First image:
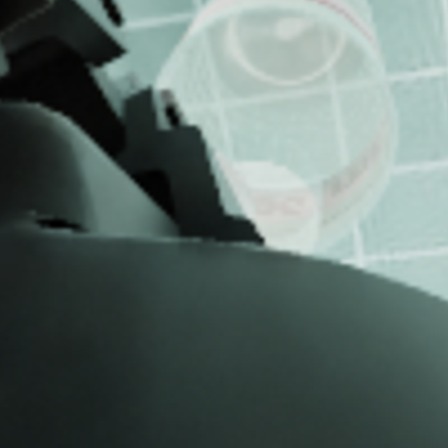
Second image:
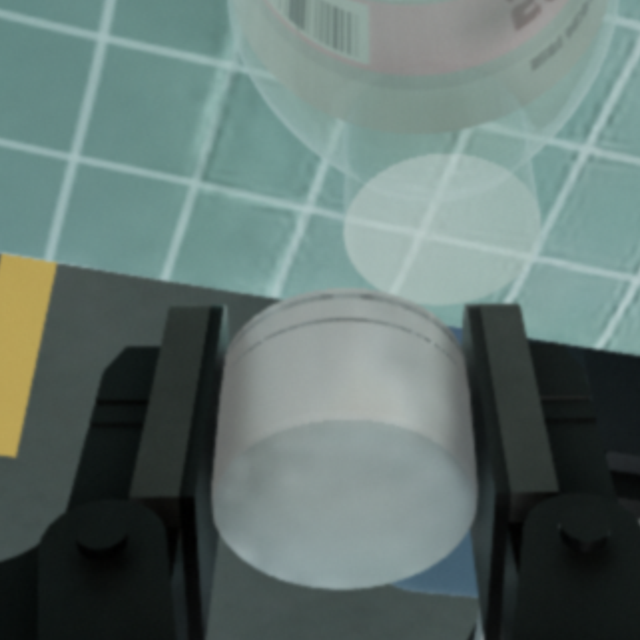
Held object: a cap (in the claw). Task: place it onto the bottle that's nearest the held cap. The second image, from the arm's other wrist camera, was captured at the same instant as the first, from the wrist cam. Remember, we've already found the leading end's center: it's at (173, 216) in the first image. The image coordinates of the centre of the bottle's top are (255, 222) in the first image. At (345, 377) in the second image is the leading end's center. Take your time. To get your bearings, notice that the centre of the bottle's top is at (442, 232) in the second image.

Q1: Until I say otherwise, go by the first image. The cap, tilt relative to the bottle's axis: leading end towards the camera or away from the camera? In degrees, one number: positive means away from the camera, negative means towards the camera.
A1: 0

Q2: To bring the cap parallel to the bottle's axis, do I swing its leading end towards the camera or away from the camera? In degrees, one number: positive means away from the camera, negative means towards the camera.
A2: 0

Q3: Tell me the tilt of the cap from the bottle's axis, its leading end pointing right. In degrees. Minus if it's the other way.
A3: 0

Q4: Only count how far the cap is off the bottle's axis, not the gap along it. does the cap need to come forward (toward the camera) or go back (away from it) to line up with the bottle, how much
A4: back, 3.3 mm
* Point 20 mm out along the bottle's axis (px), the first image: (248, 261)
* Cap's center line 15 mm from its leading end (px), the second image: (345, 470)
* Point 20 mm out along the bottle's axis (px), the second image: (451, 340)
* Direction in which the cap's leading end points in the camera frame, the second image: [-0.05, -0.60, 0.80]
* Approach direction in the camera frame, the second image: [-0.05, -0.60, 0.80]
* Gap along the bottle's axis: 16.7 mm
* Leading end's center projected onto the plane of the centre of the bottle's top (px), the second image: (345, 287)
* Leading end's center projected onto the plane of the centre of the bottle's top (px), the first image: (184, 187)

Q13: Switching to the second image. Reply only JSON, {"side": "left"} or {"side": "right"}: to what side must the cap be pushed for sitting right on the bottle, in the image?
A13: {"side": "right"}

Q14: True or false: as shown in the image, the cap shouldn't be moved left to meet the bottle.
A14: True

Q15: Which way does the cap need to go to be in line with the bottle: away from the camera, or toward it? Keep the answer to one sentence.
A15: It needs to go toward the camera.

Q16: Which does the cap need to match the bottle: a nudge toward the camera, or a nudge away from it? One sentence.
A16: It needs a nudge toward the camera.
